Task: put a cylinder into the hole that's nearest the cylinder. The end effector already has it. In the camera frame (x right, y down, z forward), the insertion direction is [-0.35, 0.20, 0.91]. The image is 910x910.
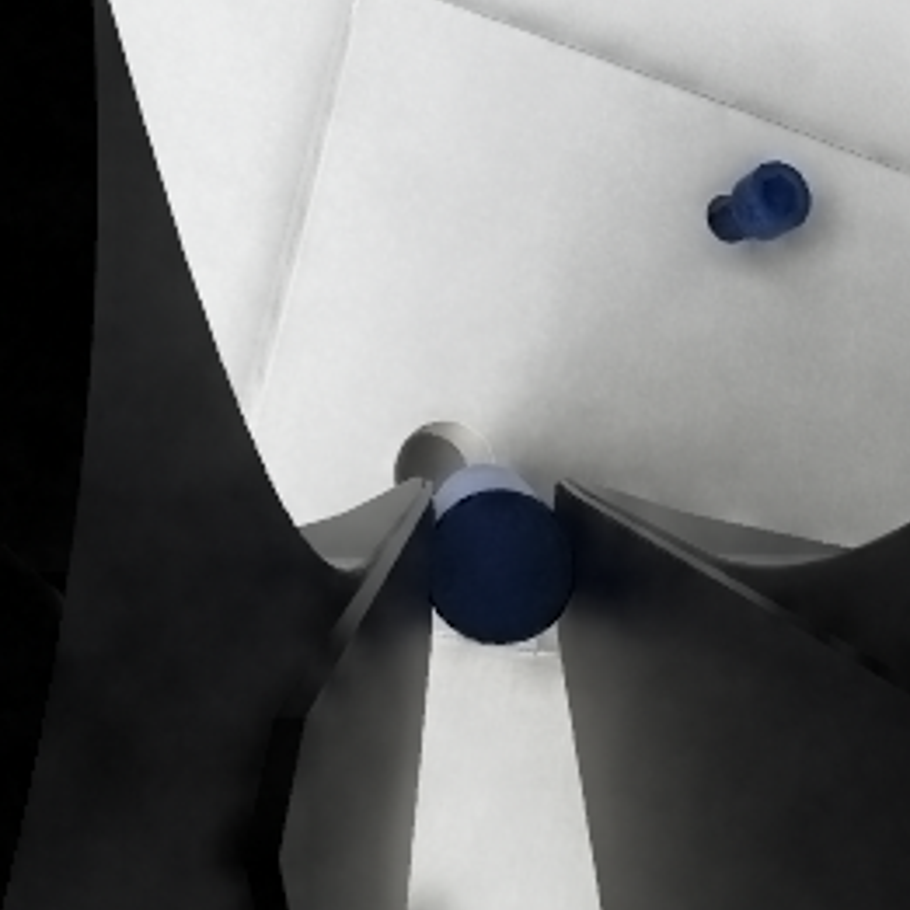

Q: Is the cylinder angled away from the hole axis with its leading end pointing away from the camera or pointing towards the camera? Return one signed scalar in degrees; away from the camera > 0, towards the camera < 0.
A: 17
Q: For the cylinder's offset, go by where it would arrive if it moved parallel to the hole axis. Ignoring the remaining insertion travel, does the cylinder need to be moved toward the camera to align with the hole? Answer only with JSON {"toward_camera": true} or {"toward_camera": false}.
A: {"toward_camera": true}
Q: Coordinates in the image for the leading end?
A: (486, 517)
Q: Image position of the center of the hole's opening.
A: (446, 473)
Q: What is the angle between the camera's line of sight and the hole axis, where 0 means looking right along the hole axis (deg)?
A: 15
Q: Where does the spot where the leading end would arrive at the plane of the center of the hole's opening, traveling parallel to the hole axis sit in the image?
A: (462, 520)
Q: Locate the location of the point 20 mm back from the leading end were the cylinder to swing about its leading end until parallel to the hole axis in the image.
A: (530, 510)
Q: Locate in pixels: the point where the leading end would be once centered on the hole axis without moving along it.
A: (467, 467)
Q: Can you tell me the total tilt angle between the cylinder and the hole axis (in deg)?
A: 17
